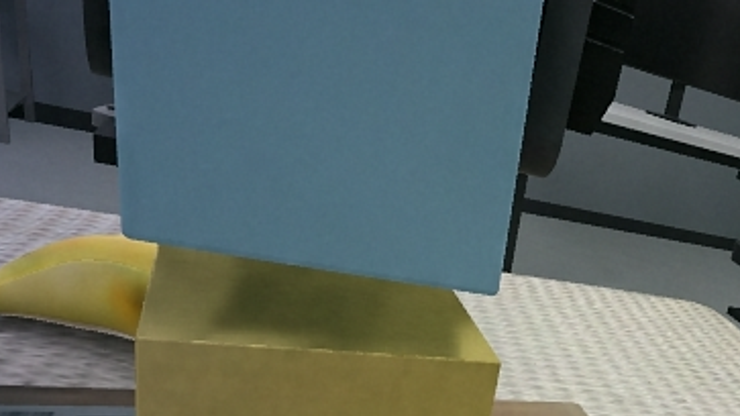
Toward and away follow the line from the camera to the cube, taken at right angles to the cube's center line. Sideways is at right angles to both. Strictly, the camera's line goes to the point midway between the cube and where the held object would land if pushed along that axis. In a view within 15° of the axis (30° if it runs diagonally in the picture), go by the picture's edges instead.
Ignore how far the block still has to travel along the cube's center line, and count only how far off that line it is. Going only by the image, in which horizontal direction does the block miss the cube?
Rightward
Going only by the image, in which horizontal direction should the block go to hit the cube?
Leftward
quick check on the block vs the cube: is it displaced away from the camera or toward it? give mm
toward the camera, 2 mm
